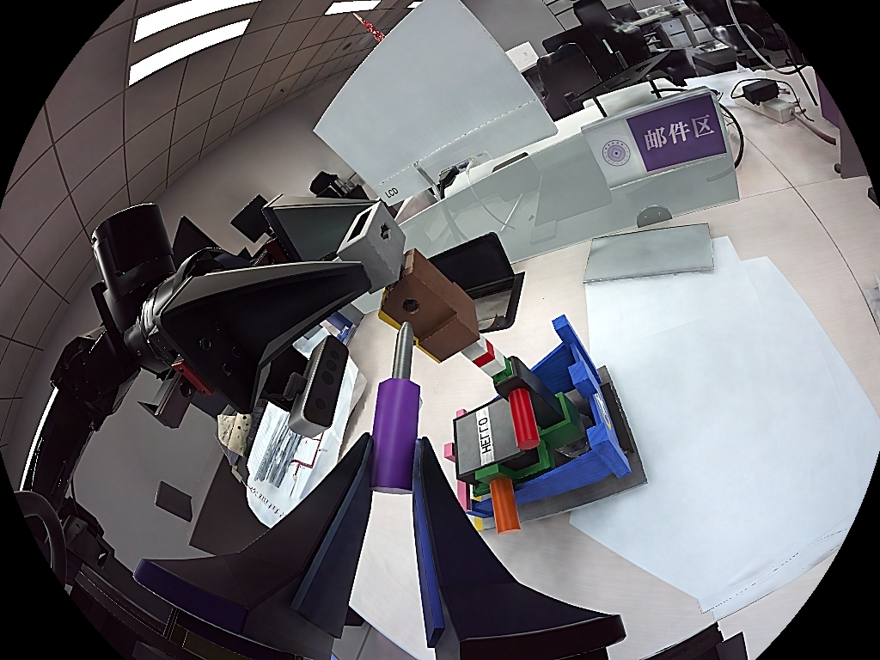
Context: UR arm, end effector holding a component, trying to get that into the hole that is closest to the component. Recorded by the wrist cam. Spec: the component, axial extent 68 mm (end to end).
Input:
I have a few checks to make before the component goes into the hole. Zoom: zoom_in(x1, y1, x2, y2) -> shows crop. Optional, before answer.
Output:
zoom_in(350, 270, 480, 400)
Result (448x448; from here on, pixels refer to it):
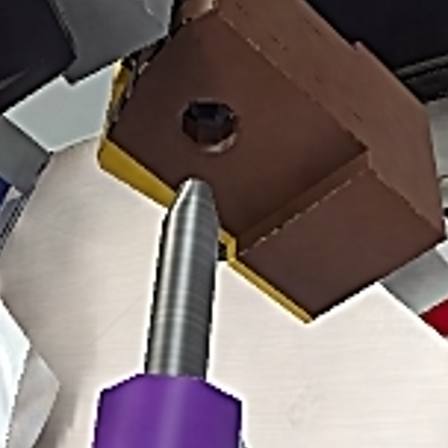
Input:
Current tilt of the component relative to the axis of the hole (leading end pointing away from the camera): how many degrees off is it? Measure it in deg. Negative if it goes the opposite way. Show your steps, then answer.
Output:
If it were straight, the component would be seen about 41° from end-on
It's seen about 52° from end-on
Its back end leans 52 - 41 = 11° further from the camera, so its leading end points nearer to the camera
Answer: -11
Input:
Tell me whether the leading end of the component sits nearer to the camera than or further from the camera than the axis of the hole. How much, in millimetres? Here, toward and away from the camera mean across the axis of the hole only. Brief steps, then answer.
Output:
Leading end at [195, 187], hole at [207, 126]
Gap along the axis ≈ 18.1 mm
Pushed straight in, it lands at [203, 99]
Its miss has a component of 26.4 px nearer to the camera
Scale that way ≈ 5.84 px/mm
Offset = 26.4 / 5.84 = 4.5 mm
Answer: 4.5 mm nearer
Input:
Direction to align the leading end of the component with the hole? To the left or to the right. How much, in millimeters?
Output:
0.9 mm right
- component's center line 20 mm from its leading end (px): [180, 327]
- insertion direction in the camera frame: [-0.02, -0.67, 0.74]
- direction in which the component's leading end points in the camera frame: [0.02, -0.79, 0.61]
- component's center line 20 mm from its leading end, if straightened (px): [184, 308]
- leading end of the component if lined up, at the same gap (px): [200, 215]
